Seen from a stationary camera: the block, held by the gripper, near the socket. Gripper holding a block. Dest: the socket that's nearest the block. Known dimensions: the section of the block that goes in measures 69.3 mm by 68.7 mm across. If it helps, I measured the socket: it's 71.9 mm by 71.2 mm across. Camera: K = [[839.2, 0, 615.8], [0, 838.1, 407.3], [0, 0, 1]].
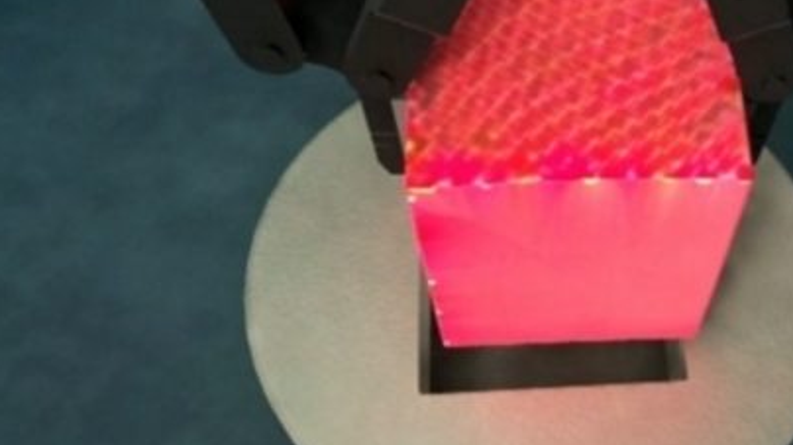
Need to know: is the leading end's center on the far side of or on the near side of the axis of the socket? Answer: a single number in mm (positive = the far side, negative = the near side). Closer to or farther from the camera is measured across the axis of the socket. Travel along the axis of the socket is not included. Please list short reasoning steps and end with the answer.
Leading end at [565, 233], socket at [549, 269]
Gap along the axis ≈ 1.1 mm
Pushed straight in, it lands at [565, 235]
Its miss has a component of 35.6 px to the far side
Scale that way ≈ 3.03 px/mm
Offset = 35.6 / 3.03 = 11.7 mm
=> +11.7

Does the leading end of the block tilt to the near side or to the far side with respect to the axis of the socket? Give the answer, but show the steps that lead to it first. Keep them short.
If it were straight, the block would be seen about 35° from end-on
It's seen about 33° from end-on
Its upper end leans 35 - 33 = 2° to the near side, so its leading end points to the far side
=> far side

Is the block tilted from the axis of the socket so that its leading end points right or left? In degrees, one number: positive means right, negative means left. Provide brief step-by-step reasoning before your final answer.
Leading end at [565, 233]
50 mm back along its center line: [574, 110]
If it were straight, that would be at [573, 105]
The difference has a component of 0.8 px right
At about 4.43 px/mm, that's 0.8 / 4.43 = 0.2 mm
Its upper end leans asin(0.2 / 50) = 0° that way
=> 0
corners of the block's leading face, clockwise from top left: [441, 133], [672, 132], [699, 339], [443, 347]
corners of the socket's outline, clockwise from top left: [417, 167], [660, 162], [691, 381], [418, 394]
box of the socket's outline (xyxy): [417, 162, 691, 394]
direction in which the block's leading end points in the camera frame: [-0.09, 0.36, 0.93]
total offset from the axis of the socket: 12.5 mm
